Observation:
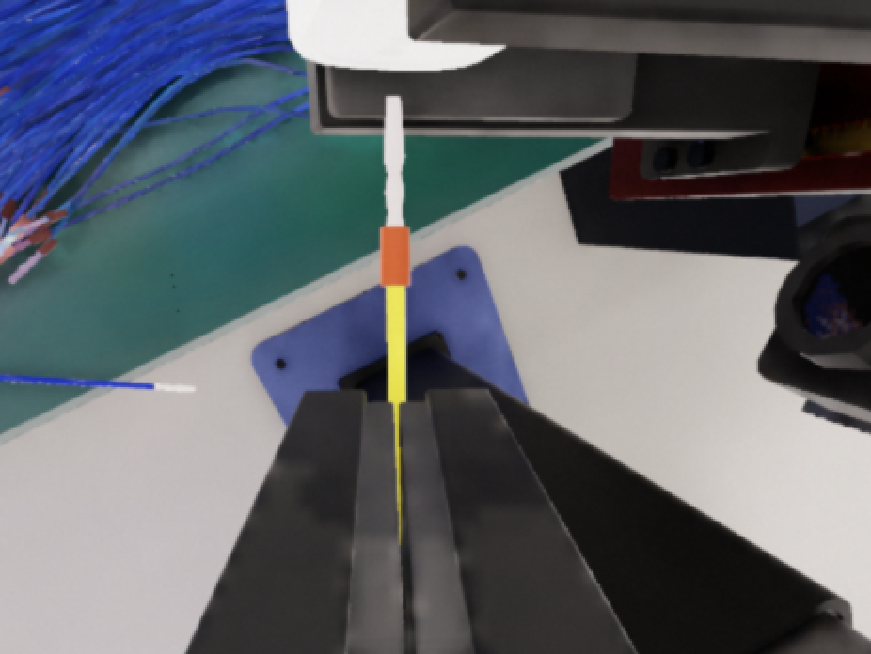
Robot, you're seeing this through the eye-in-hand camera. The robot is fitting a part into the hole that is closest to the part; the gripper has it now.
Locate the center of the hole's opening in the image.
(393, 55)
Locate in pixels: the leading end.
(393, 98)
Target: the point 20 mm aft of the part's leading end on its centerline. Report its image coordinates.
(396, 308)
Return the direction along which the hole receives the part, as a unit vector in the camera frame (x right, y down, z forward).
[-0.01, -0.93, -0.36]
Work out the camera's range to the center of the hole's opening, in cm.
6.6 cm
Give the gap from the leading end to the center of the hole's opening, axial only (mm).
3.5
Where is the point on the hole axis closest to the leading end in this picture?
(393, 97)
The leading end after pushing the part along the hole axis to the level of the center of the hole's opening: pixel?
(392, 57)
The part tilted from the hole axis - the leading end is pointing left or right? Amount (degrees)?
0.1° right
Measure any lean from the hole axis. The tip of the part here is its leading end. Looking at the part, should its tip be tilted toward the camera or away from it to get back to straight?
toward
